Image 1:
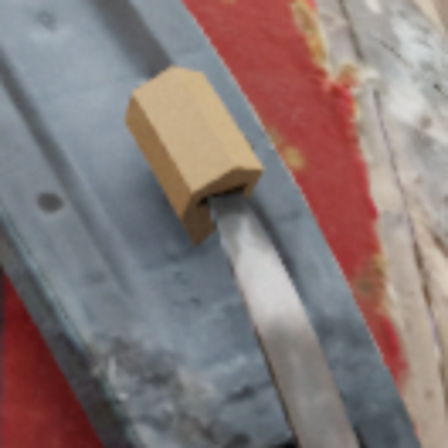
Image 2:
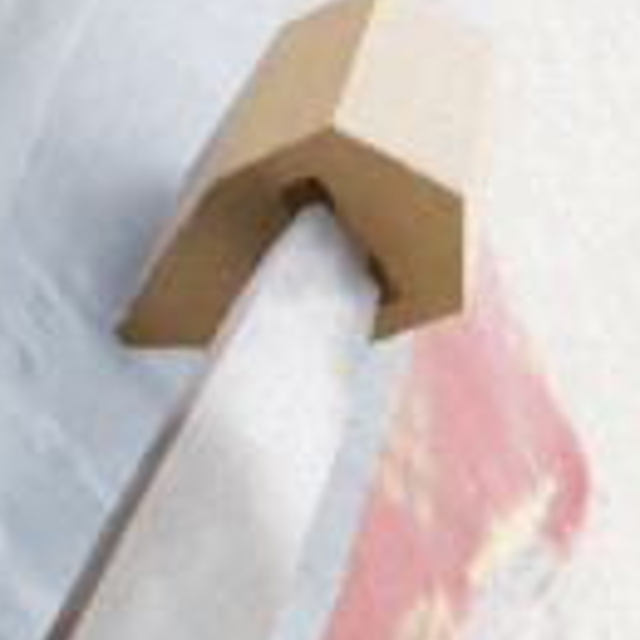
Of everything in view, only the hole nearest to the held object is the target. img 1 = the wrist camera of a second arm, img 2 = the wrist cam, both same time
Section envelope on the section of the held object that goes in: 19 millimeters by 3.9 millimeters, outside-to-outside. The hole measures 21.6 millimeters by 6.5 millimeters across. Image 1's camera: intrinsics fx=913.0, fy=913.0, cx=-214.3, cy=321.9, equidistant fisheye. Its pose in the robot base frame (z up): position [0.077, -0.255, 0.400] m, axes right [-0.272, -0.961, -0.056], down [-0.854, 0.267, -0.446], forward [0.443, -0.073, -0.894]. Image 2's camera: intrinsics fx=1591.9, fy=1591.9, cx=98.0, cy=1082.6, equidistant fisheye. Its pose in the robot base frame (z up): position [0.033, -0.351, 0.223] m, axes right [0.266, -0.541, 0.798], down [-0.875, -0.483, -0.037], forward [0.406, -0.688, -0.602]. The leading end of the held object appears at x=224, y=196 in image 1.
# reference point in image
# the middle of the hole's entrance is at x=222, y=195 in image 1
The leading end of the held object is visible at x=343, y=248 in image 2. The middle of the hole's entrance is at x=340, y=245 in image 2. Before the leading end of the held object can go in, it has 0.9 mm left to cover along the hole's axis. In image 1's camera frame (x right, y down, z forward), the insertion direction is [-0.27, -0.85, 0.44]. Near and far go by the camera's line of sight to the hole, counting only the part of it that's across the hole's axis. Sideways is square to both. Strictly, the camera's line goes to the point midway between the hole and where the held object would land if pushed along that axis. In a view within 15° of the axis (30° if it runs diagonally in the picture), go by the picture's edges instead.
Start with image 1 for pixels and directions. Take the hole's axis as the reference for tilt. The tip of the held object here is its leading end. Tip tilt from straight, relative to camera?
4.5° away from the camera.
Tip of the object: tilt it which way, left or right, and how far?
4.8° to the left
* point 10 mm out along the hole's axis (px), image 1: x=235, y=217
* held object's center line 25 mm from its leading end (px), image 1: x=250, y=254
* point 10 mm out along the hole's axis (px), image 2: x=327, y=287
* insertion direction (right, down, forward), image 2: [0.27, -0.87, 0.41]
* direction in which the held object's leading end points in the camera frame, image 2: [0.31, -0.81, 0.49]
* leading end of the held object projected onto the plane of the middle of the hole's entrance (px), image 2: x=345, y=245
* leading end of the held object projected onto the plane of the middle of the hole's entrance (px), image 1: x=223, y=194
